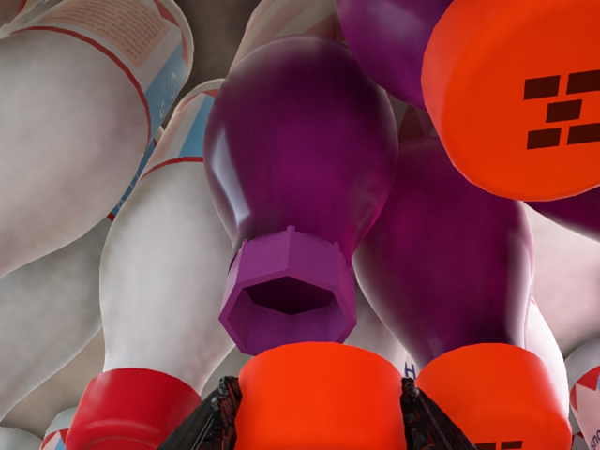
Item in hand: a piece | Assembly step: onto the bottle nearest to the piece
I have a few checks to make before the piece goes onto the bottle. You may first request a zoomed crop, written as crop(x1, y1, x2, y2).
crop(130, 130, 450, 450)
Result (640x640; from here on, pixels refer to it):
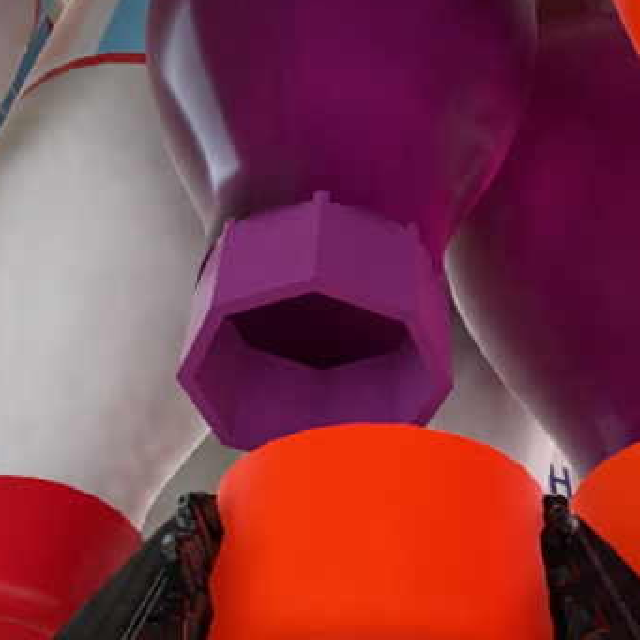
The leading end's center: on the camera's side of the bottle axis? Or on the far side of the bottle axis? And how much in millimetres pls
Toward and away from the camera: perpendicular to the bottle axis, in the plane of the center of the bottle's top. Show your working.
Leading end at [380, 516], bottle at [313, 382]
Gap along the axis ≈ 6.2 mm
Pushed straight on, it lands at [380, 462]
Its miss has a component of 76.7 px away from the camera
Scale that way ≈ 7.27 px/mm
Offset = 76.7 / 7.27 = 10.6 mm
=> Far side, 10.6 mm
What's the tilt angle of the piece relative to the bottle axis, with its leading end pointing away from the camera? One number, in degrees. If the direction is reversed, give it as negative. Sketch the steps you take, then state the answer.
If it were straight, the piece would be seen about 54° from end-on
It's seen about 62° from end-on
Its rear end leans 62 - 54 = 8° away from the camera, so its leading end points towards the camera
=> -8
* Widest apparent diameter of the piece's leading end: 335 px
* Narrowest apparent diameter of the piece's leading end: 166 px
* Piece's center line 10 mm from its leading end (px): [378, 625]
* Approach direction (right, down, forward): [0.03, -0.59, 0.81]
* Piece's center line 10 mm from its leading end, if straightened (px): [380, 617]
